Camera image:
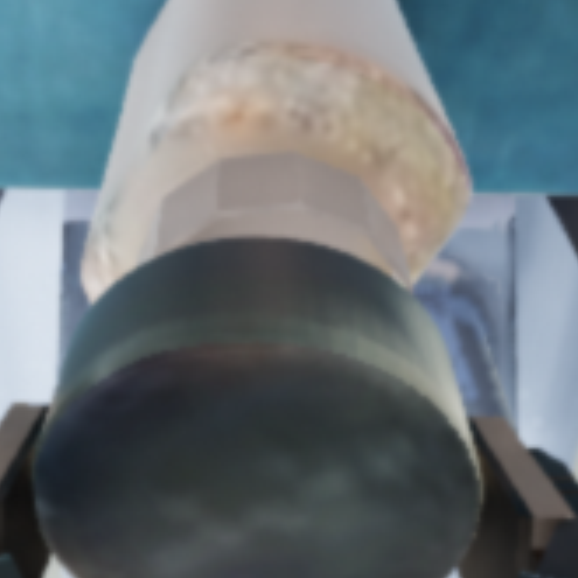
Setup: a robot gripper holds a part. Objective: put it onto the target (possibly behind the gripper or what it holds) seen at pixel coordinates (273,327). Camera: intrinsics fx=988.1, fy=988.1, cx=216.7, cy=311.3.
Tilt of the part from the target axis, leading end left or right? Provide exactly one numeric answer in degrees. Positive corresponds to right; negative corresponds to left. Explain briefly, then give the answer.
Leading end at [256, 401]
20 mm back along its center line: [255, 495]
If it were straight, that would be at [258, 494]
The difference has a component of 3.0 px left
At about 7.15 px/mm, that's 3.0 / 7.15 = 0.4 mm
Its tail end leans asin(0.4 / 20) = 1° that way, so its leading end points right
So: +1

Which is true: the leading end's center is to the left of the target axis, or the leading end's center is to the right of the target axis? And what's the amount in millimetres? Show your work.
Leading end at [256, 401], target at [273, 327]
Gap along the axis ≈ 35.5 mm
Pushed straight on, it lands at [254, 276]
Its miss has a component of 17.2 px left
Scale that way ≈ 5.29 px/mm
Offset = 17.2 / 5.29 = 3.3 mm
So: 3.3 mm left

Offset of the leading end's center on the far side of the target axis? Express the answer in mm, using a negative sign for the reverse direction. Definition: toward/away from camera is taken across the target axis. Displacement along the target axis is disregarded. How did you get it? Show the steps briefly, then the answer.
Leading end at [256, 401], target at [273, 327]
Gap along the axis ≈ 35.5 mm
Pushed straight on, it lands at [254, 276]
Its miss has a component of 51.3 px to the near side
Scale that way ≈ 4.35 px/mm
Offset = 51.3 / 4.35 = 11.8 mm
So: -11.8

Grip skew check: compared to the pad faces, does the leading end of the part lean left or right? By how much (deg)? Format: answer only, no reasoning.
0 degrees
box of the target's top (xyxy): [132, 203, 413, 433]
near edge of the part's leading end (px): [249, 234]
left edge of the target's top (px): [131, 332]
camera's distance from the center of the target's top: 19.0 cm
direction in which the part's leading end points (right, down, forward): [0.04, -0.58, 0.81]
